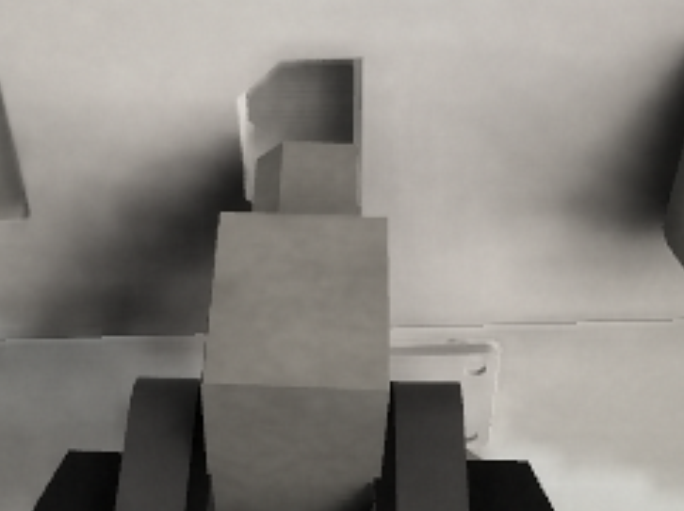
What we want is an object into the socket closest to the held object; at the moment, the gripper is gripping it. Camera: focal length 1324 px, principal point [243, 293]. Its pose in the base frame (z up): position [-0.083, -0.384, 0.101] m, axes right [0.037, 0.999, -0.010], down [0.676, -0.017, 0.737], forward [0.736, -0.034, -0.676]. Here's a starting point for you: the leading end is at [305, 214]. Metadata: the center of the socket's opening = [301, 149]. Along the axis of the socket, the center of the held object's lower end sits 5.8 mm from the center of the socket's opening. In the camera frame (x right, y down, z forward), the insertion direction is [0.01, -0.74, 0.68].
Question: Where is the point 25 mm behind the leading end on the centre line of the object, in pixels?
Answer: [294, 464]
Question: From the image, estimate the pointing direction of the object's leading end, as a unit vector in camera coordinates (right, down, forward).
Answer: [0.06, -0.76, 0.65]
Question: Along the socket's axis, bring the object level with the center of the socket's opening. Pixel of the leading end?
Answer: [304, 168]
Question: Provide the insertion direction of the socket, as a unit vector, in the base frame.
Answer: [0.00, 0.00, -1.00]
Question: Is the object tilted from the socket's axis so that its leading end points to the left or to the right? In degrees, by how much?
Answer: right, 3.2°
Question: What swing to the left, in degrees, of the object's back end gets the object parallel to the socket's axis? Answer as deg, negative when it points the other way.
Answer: -3.2
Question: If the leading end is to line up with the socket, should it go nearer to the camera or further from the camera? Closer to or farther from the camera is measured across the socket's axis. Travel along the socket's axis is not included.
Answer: nearer
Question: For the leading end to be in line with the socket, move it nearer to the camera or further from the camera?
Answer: nearer
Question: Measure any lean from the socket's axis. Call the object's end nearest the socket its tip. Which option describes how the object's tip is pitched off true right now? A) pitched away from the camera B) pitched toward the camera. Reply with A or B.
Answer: B
